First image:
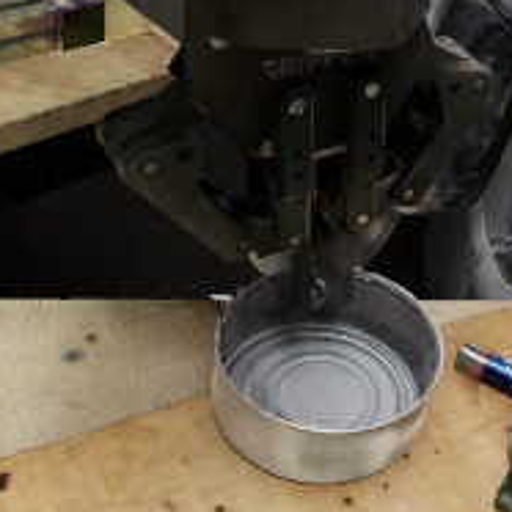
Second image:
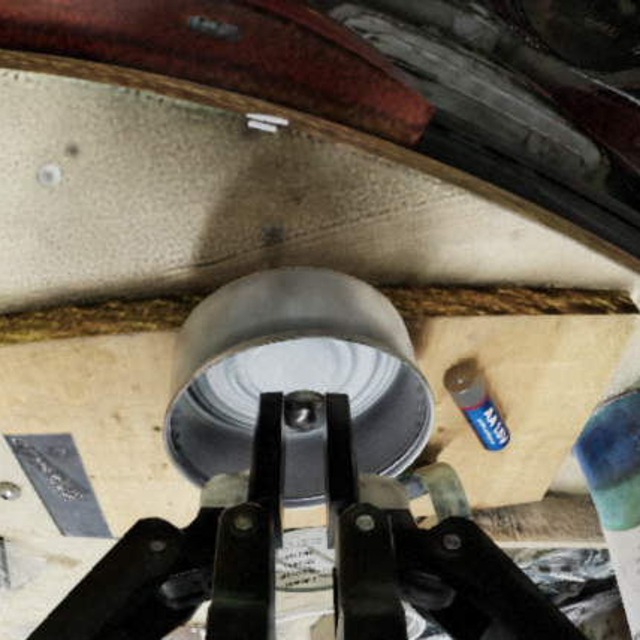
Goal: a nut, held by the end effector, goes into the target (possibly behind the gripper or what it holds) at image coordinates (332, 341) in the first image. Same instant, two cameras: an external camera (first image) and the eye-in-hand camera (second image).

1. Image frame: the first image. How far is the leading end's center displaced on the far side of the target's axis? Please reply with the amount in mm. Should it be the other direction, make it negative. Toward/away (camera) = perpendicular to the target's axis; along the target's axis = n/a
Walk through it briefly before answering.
The first image: leading end at [310, 294], target at [332, 341]
The second image: leading end at [304, 407], target at [301, 438]
Let g be the gap along the axis, d the offset away from the first image's camera, and s the offset to the right in the first image
s ≈ -11.3 mm
In the first image it looks 16.2 mm out along the axis: 0.68 g + 0.74 d + 0.02 s = 16.2
In the second image it looks -8.4 mm out along the axis: 0.8 g - 0.47 d + 0.37 s = -8.4
Solving: g = 5.0 mm, d = 17.6 mm
Answer: 17.6
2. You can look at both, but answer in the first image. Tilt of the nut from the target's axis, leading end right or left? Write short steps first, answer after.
Leading end at [310, 294]
10 mm back along its center line: [310, 276]
If it were straight, that would be at [313, 276]
The difference has a component of 2.9 px left
At about 2.68 px/mm, that's 2.9 / 2.68 = 1.1 mm
Its back end leans asin(1.1 / 10) = 6° that way, so its leading end points right
Answer: Right
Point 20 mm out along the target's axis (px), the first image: [339, 304]
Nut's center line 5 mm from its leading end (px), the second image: [304, 420]
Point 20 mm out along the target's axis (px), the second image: [308, 492]
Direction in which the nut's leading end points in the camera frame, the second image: [-0.03, -0.77, 0.64]
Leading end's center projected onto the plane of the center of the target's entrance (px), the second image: [302, 393]
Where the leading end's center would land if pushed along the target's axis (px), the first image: [308, 303]
